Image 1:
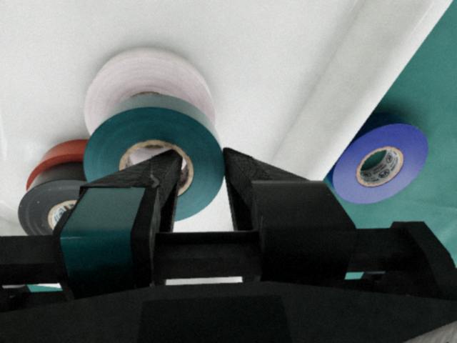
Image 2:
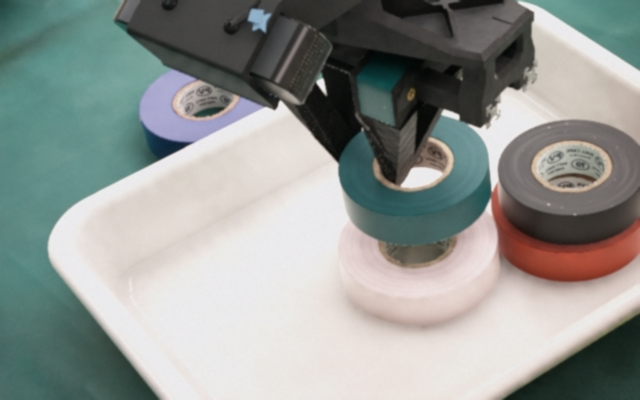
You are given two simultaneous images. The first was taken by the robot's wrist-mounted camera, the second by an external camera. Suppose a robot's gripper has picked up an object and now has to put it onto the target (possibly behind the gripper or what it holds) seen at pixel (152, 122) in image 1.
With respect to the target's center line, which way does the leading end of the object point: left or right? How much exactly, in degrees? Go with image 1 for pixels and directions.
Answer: 1° right
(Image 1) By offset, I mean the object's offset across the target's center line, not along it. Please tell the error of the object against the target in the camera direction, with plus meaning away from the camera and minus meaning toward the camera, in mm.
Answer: +8.9 mm
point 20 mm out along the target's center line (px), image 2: [413, 208]
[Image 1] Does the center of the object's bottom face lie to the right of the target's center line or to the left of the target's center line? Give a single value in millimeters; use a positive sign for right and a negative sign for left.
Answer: +6.4
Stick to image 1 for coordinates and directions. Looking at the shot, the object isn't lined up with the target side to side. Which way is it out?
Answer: Right
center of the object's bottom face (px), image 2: [417, 192]
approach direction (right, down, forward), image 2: [0.13, 0.74, 0.66]
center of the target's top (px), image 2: [417, 239]
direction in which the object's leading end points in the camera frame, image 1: [-0.13, -0.55, 0.83]
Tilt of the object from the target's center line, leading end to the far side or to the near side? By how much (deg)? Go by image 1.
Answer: 2° to the far side
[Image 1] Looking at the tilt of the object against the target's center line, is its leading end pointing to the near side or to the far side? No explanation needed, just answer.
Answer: far side
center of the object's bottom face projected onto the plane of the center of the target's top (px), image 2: [420, 224]
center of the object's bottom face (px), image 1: [159, 154]
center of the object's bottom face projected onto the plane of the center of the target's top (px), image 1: [161, 136]
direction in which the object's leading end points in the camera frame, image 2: [0.14, 0.71, 0.68]
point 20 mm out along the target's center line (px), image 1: [149, 138]
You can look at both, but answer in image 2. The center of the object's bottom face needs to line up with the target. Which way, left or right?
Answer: left
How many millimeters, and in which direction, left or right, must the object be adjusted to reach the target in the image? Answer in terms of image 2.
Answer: 2.5 mm, left
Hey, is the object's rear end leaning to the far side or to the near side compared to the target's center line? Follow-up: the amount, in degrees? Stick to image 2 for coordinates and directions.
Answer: 2° to the near side
